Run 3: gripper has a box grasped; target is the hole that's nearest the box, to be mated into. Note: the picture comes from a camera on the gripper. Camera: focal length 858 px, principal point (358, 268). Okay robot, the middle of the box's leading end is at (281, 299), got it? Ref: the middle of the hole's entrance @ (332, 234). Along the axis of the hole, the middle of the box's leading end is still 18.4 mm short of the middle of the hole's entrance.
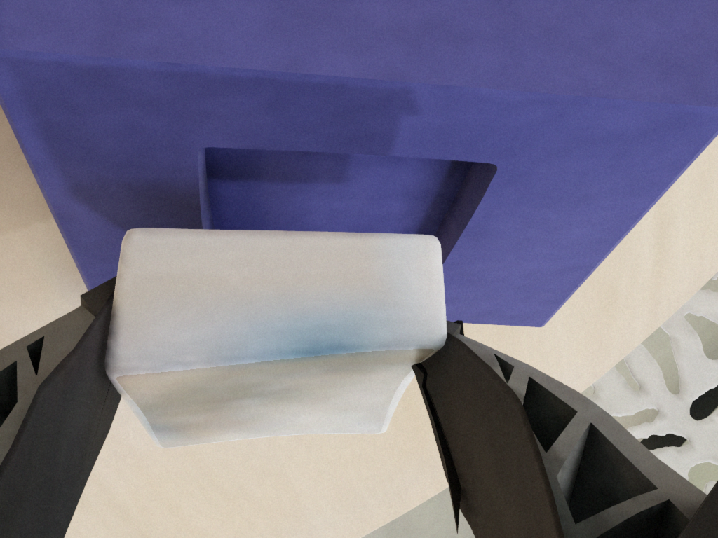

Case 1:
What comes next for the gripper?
Move the box 9.7 mm to the right and 8.2 mm further from the camera. Then slide it straight in.
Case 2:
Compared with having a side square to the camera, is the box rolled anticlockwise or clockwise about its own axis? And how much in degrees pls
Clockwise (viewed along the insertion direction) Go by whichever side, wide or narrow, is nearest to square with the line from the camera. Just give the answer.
1 deg anticlockwise
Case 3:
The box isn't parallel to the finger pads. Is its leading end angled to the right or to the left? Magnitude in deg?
0 deg
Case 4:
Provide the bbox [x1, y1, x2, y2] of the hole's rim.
[191, 141, 500, 299]
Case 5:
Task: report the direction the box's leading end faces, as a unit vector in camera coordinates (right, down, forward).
[0.00, -0.91, 0.41]
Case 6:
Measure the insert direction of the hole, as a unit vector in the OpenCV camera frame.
[0.02, -0.92, 0.40]
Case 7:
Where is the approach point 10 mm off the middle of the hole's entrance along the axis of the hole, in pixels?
(331, 278)
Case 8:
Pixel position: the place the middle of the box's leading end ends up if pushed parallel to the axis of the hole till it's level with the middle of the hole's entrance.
(286, 214)
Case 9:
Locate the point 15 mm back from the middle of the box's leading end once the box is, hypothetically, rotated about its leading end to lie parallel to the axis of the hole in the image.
(277, 375)
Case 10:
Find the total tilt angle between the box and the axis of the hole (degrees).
1
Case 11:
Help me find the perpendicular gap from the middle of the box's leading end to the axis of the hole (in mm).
12.7
